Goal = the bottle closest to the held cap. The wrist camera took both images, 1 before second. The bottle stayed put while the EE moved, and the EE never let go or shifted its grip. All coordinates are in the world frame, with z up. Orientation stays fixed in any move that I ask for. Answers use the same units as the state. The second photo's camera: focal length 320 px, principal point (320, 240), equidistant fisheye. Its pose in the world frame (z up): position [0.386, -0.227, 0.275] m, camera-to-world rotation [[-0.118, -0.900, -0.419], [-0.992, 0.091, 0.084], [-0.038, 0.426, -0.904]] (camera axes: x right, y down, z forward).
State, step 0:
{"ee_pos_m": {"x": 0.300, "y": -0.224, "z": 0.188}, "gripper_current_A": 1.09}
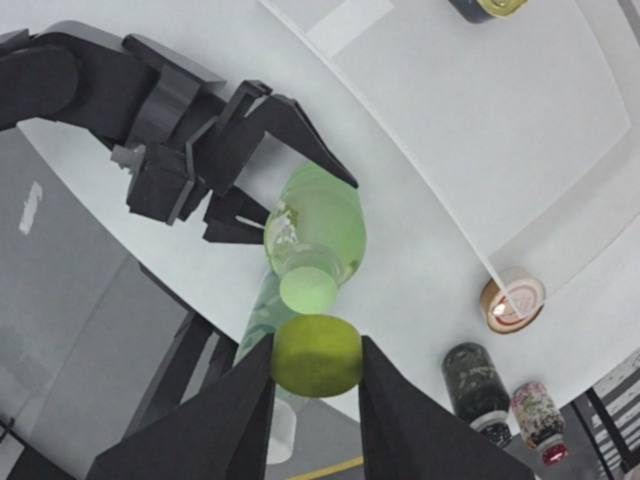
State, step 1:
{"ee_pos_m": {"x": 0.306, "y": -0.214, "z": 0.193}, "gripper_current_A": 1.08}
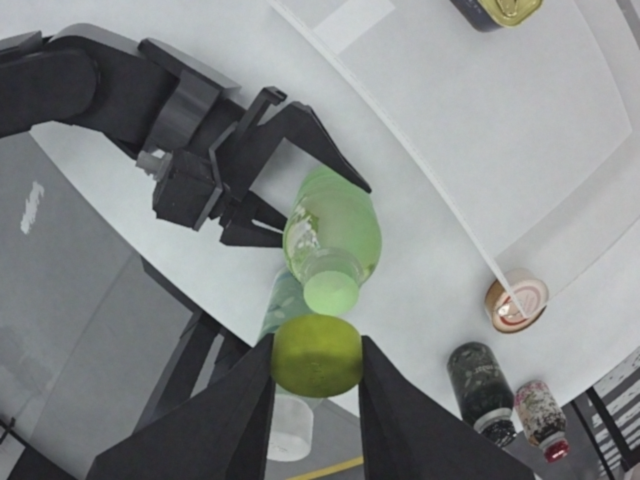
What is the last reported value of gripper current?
1.08 A

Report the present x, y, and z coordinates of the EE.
{"x": 0.306, "y": -0.214, "z": 0.193}

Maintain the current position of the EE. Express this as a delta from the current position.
{"x": 0.000, "y": 0.000, "z": 0.000}

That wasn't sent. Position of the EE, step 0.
{"x": 0.300, "y": -0.224, "z": 0.188}
